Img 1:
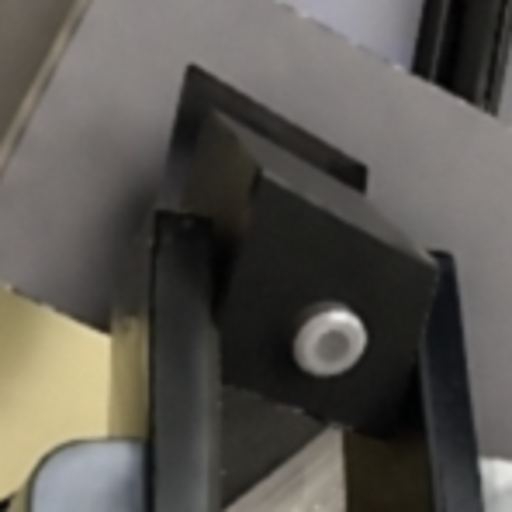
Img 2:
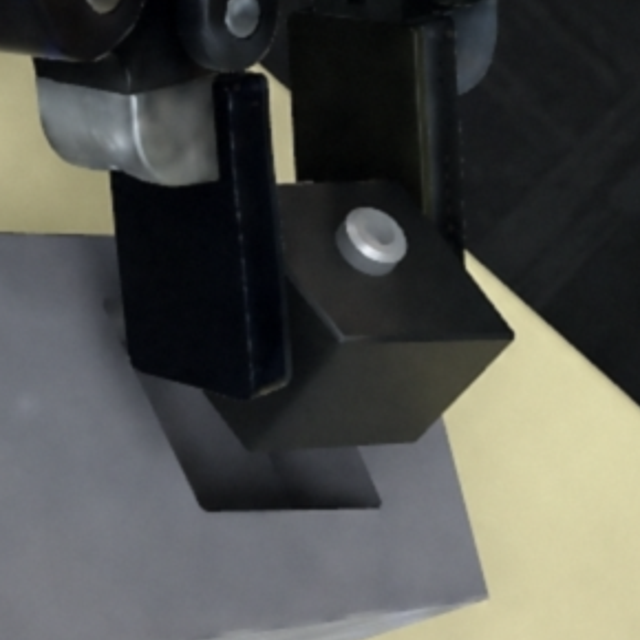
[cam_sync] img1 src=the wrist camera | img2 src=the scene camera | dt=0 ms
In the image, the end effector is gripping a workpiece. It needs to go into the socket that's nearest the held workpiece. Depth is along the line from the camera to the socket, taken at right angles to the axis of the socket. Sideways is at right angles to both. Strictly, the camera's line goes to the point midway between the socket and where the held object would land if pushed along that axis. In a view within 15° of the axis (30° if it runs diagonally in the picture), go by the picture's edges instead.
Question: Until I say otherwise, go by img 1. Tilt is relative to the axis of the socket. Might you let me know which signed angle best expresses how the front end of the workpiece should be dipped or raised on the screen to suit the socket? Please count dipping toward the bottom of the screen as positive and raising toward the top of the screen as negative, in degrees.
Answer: +15°

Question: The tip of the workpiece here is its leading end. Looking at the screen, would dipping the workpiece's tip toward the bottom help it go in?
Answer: Yes

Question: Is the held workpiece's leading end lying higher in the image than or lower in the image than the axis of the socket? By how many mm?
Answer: lower, 2.0 mm

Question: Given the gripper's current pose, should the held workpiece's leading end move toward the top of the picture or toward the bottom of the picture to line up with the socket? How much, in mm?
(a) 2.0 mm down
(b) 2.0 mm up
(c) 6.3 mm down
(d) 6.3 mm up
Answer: b

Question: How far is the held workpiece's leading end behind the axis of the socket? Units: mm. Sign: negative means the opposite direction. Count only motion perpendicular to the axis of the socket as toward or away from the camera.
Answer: -0.8
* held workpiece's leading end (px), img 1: (268, 236)
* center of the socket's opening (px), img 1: (265, 219)
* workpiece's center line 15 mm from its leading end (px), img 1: (303, 283)
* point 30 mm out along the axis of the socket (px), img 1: (344, 242)
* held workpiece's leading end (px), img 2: (277, 375)
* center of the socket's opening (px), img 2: (246, 406)
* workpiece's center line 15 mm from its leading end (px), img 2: (332, 308)
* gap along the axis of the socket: 6.4 mm
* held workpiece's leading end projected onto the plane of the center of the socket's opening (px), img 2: (246, 391)
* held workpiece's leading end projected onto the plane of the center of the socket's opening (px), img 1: (255, 231)

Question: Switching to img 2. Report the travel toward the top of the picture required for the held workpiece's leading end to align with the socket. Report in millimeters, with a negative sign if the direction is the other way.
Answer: -1.8

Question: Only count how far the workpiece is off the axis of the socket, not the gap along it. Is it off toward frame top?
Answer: Yes
